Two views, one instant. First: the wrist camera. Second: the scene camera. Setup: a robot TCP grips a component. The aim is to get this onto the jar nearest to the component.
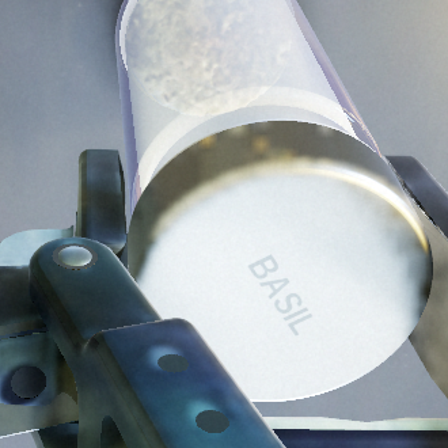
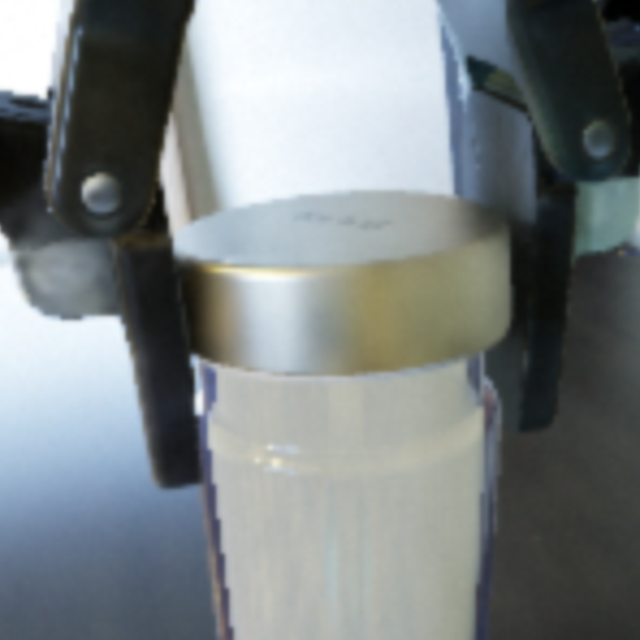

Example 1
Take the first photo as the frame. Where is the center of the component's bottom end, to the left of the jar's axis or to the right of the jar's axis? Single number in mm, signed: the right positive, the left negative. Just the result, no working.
-0.5

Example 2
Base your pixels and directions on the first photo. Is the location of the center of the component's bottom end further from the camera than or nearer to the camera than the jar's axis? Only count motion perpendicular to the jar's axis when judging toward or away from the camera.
Nearer

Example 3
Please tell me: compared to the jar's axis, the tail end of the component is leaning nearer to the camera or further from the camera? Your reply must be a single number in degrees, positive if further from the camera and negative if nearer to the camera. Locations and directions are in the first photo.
1.1

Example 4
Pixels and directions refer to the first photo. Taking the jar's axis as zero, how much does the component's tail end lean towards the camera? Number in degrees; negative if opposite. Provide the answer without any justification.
-1.1
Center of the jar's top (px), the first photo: [260, 207]
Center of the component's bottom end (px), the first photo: [266, 238]
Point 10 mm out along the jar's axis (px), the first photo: [270, 242]
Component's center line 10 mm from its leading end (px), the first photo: [278, 278]
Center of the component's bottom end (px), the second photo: [345, 321]
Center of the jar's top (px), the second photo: [343, 388]
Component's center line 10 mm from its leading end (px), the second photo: [338, 249]
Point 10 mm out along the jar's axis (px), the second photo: [338, 320]
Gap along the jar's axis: 10.1 mm
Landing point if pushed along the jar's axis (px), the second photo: [350, 389]
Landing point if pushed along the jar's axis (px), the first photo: [255, 203]
